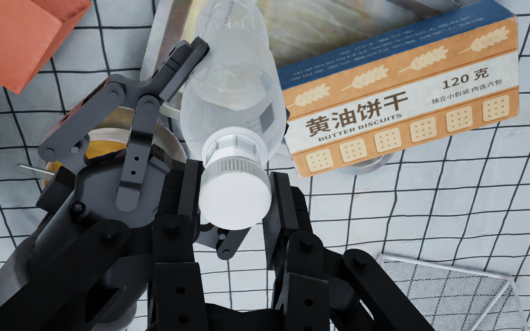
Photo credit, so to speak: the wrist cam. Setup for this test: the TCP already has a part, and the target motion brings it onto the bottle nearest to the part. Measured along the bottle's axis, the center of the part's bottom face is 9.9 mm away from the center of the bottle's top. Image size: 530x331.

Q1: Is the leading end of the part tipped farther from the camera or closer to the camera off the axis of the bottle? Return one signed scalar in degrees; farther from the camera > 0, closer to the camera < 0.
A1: 4

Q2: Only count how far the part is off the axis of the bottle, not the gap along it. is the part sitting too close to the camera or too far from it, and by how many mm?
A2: too far from the camera, 1.5 mm
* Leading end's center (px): (234, 185)
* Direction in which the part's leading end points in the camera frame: [-0.09, -0.51, 0.86]
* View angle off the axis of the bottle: 34°
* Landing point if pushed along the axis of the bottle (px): (234, 172)
